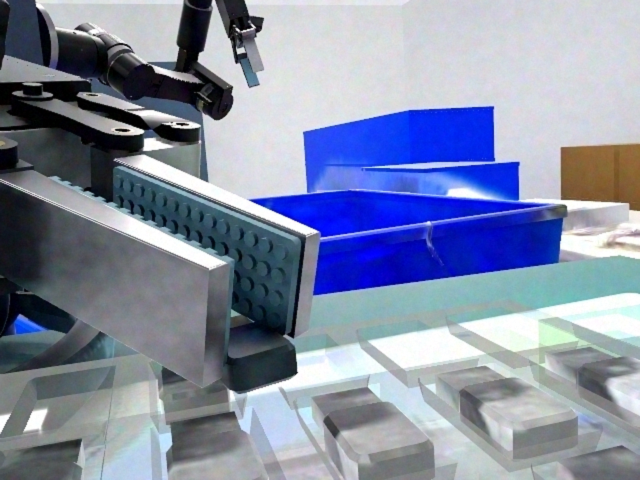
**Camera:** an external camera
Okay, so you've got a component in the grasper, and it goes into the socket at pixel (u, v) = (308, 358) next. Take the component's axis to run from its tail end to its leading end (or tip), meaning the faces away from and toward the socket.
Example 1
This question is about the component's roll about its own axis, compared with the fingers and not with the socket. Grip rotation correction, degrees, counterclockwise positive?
+25°
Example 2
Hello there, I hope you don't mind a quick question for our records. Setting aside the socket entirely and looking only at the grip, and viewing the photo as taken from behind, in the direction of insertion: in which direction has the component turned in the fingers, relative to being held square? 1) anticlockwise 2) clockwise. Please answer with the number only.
2
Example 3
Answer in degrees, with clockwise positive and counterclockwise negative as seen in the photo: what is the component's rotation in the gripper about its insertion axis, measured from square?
+25°
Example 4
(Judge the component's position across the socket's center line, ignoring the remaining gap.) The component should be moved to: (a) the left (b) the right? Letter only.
b
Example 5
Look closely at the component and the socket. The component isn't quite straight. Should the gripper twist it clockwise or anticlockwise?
clockwise
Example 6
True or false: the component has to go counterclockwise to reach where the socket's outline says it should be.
False.
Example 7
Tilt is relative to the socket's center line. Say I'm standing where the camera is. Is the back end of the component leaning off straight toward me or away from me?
Toward
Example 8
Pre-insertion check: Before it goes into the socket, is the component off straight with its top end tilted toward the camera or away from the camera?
Its top end is tilted 3° toward the camera.
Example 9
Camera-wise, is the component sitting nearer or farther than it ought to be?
nearer
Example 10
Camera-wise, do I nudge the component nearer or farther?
farther
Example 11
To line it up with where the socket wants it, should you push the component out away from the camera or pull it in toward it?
Push out
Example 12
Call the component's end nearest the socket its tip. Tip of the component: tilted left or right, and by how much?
Right by 2°
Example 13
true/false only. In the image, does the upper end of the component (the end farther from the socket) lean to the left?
true
